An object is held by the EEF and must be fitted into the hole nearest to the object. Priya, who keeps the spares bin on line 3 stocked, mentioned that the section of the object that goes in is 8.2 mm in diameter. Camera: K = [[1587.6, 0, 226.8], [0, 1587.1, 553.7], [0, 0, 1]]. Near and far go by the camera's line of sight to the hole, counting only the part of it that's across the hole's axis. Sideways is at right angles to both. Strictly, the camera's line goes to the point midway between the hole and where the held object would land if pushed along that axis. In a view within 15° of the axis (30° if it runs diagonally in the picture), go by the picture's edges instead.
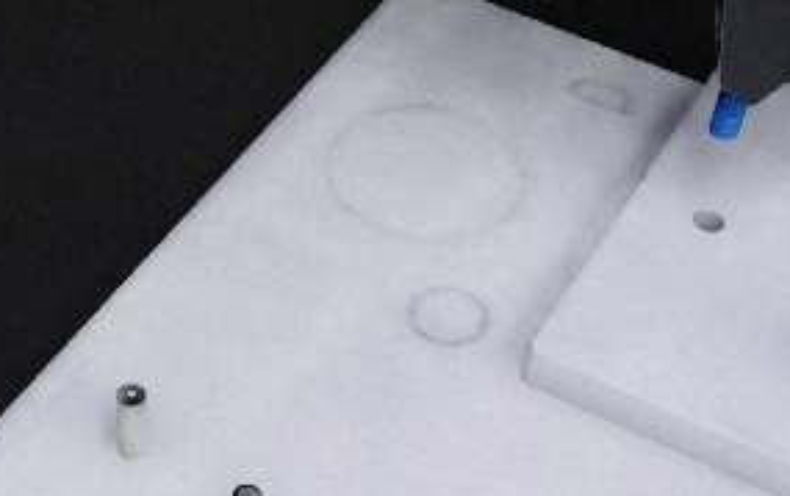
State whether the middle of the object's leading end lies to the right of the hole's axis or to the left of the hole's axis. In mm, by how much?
Left, 5 mm

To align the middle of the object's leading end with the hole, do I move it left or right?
Right

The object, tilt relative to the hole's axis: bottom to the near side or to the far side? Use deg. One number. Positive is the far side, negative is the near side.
0
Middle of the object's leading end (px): (723, 131)
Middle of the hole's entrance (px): (708, 220)
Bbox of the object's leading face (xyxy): [707, 122, 738, 141]
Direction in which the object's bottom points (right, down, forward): [0.00, 0.60, 0.80]

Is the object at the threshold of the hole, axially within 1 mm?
No
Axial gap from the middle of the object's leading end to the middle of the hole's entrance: 32 mm
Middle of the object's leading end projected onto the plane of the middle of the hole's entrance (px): (691, 219)
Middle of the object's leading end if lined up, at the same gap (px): (741, 133)
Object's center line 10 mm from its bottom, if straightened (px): (733, 101)
